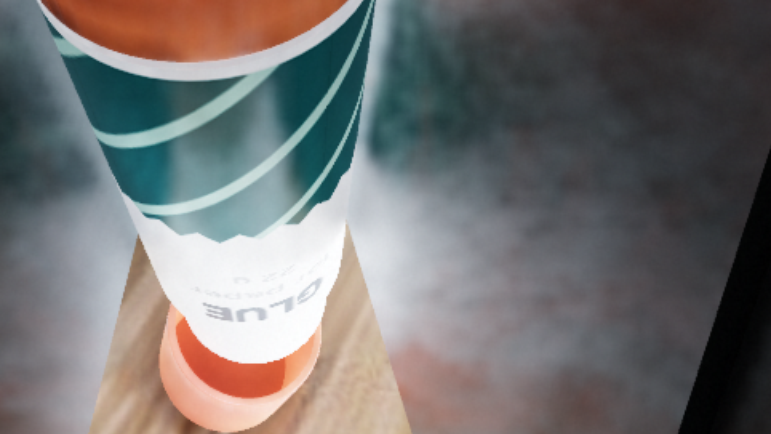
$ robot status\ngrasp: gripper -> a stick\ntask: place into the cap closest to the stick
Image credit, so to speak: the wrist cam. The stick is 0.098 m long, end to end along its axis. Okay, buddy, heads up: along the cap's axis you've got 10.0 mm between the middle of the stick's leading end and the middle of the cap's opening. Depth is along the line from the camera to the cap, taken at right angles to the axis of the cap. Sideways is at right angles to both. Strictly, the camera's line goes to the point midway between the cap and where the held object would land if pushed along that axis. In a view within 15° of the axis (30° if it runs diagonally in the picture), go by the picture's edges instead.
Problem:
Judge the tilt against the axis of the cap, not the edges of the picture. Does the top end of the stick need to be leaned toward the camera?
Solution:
No
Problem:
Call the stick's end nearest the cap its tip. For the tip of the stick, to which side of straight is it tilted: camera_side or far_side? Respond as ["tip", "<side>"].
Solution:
["tip", "far_side"]
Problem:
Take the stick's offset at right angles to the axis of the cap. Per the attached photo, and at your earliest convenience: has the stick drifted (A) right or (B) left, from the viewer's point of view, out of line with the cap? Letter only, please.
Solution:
B
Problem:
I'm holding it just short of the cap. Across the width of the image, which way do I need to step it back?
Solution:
To the right.
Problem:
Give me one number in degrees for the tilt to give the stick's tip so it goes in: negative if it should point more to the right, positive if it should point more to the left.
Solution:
+11°
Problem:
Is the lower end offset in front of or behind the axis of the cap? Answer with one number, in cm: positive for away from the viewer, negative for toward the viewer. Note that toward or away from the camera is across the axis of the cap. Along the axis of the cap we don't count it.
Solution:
0.22
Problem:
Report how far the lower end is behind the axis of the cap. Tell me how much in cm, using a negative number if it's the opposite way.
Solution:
0.22
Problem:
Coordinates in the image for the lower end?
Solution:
(253, 289)
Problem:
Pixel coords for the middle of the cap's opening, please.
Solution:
(245, 324)
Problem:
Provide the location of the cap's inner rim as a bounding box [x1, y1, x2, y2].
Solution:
[174, 256, 314, 398]
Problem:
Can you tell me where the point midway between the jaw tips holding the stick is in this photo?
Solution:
(229, 123)
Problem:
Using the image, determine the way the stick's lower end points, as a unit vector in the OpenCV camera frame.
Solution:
[0.08, 0.54, 0.84]
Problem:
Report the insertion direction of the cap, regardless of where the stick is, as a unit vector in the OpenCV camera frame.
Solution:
[-0.14, 0.54, 0.83]
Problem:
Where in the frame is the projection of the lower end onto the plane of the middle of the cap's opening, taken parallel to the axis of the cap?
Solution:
(243, 308)
